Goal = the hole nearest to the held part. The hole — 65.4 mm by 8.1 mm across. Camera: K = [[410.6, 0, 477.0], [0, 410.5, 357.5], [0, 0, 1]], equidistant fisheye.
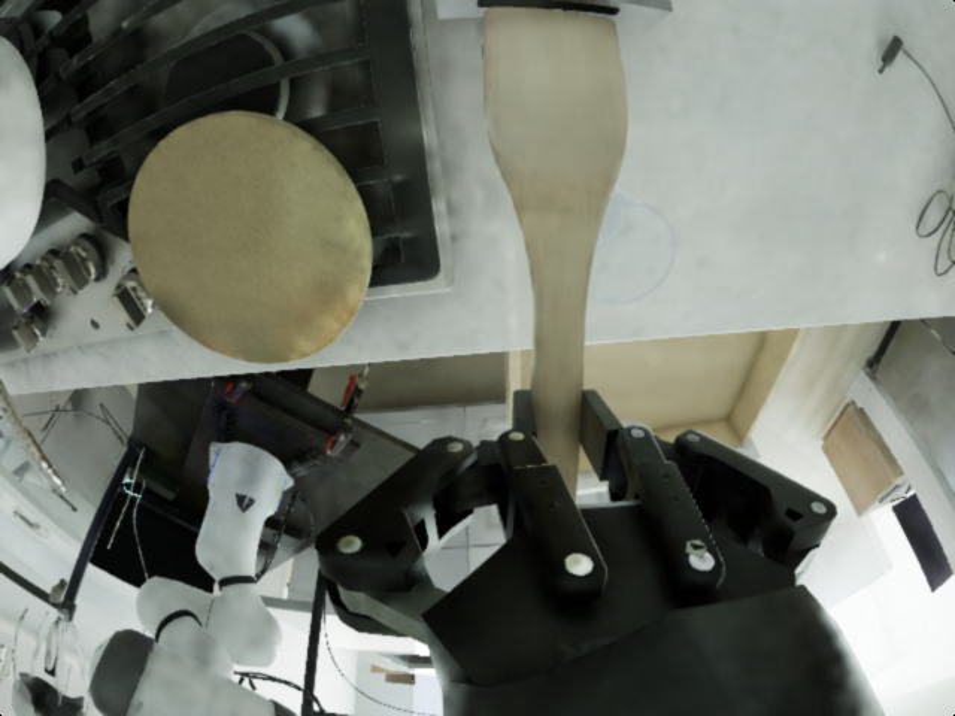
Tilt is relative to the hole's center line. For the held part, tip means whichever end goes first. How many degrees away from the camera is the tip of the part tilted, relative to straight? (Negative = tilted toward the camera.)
7°
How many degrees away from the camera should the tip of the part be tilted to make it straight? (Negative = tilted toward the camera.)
-7°
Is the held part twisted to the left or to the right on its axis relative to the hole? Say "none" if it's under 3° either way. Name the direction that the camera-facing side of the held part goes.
none
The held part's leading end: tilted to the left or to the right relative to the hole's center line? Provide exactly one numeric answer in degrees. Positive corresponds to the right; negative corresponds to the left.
1
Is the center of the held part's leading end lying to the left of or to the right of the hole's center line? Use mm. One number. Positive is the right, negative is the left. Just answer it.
0.1
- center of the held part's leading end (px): (550, 10)
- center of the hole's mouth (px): (549, 4)
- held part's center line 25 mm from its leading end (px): (554, 52)
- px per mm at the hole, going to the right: 2.2
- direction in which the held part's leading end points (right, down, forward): [0.00, -0.98, -0.19]
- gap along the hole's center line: 3.2 mm
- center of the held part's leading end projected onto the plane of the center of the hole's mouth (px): (550, 4)
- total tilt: 7°
